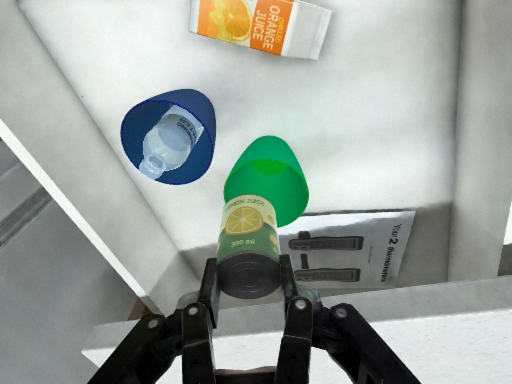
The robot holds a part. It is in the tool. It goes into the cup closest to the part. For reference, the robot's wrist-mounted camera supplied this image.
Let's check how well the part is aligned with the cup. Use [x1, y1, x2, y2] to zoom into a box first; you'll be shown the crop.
[140, 80, 400, 340]
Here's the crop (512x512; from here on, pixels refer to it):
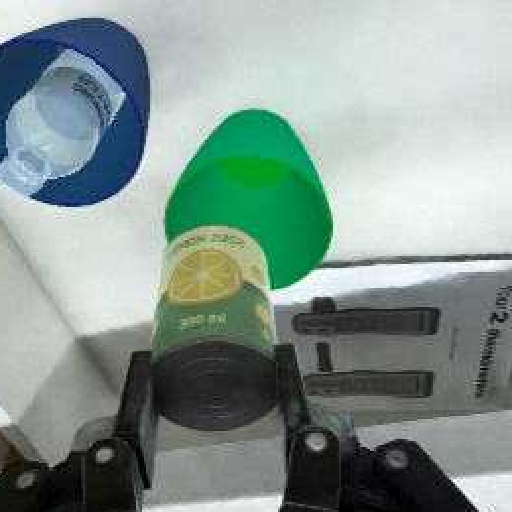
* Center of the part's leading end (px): (213, 265)
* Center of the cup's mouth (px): (247, 230)
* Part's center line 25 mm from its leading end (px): (213, 308)
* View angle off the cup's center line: 36°
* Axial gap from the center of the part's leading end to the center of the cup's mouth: 37 mm
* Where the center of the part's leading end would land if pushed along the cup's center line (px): (221, 213)

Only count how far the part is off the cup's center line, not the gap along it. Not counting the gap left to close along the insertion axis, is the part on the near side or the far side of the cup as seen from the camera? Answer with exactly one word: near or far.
near

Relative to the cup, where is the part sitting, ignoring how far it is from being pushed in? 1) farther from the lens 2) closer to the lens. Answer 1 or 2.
2

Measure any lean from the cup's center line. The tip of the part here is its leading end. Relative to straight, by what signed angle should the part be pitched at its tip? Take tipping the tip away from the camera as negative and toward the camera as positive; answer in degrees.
+2°

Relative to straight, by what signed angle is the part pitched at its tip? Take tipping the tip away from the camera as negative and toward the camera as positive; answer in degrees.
-2°

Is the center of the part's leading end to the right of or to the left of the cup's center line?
Left

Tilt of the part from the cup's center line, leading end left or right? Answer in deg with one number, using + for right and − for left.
-6
